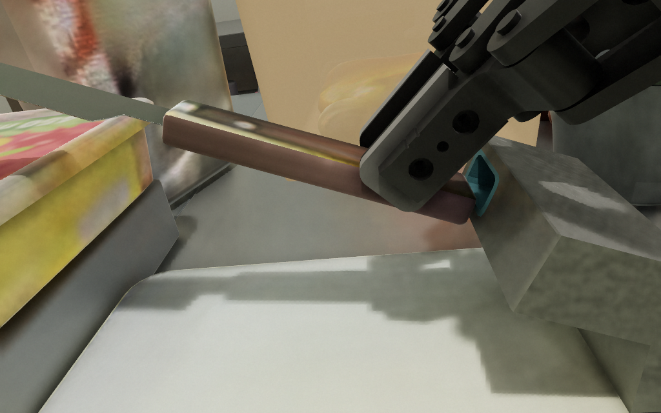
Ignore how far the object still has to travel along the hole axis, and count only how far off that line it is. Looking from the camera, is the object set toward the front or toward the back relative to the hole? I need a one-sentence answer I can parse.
It is set toward the back.
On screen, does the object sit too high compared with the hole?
No
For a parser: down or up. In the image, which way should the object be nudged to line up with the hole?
up
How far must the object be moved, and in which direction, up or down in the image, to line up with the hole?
6.9 mm up
